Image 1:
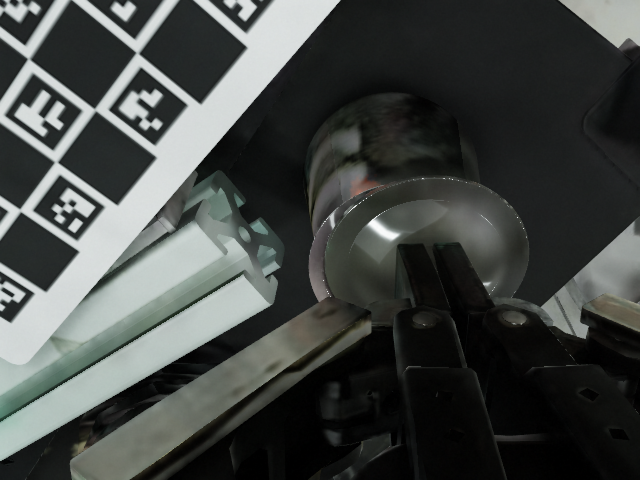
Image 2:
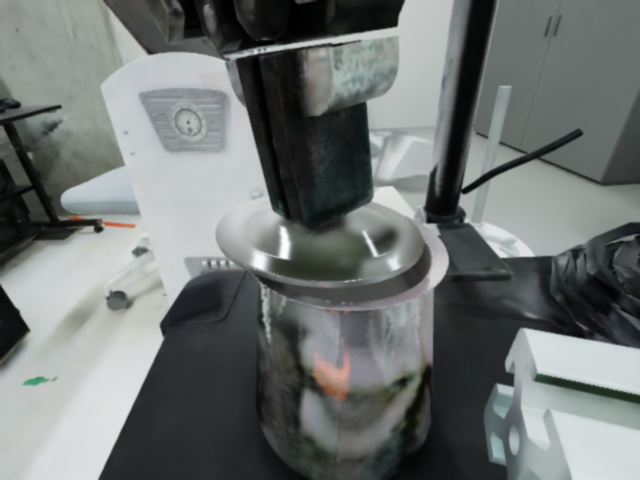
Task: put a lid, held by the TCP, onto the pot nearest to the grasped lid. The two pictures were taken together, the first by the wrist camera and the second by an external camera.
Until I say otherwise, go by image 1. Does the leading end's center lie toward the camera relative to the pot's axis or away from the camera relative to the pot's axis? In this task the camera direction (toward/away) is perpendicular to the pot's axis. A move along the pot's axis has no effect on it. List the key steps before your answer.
Image 1: leading end at [425, 261], pot at [404, 269]
Image 2: leading end at [319, 230], pot at [345, 242]
Let g be the gap along the axis, d the offset away from image 1's camera, and s the offset to the right in image 1
s ≈ 5.9 mm
In image 1 it looks -1.4 mm out along the axis: 0.54 g + 0.84 d - 0.02 s = -1.4
In image 2 it looks 3.2 mm out along the axis: 0.86 g + 0.41 d + 0.3 s = 3.2
Solving: g = 3.4 mm, d = -3.7 mm
So: Toward

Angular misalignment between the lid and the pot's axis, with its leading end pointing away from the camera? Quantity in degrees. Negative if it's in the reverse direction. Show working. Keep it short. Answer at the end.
Leading end at [425, 261]
10 mm back along its center line: [428, 284]
If it were straight, that would be at [429, 281]
The difference has a component of 2.9 px away from the camera
At about 3.16 px/mm, that's 2.9 / 3.16 = 0.9 mm
Its rear end leans asin(0.9 / 10) = 5° that way, so its leading end points toward the camera
So: -5

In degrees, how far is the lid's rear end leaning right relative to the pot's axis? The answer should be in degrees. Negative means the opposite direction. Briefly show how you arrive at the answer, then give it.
Leading end at [425, 261]
10 mm back along its center line: [428, 284]
If it were straight, that would be at [429, 281]
The difference has a component of 0.8 px left
At about 3.85 px/mm, that's 0.8 / 3.85 = 0.2 mm
Its rear end leans asin(0.2 / 10) = 1° that way, so its leading end points right
So: -1
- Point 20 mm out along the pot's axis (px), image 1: [411, 311]
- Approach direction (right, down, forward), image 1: [0.04, -0.50, 0.87]
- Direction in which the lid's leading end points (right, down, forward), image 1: [0.03, -0.58, 0.82]
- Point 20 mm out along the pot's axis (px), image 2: [346, 173]
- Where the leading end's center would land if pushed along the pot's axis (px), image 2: [320, 241]
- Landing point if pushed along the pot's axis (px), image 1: [423, 254]

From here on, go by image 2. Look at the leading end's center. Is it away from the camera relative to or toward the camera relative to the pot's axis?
Away
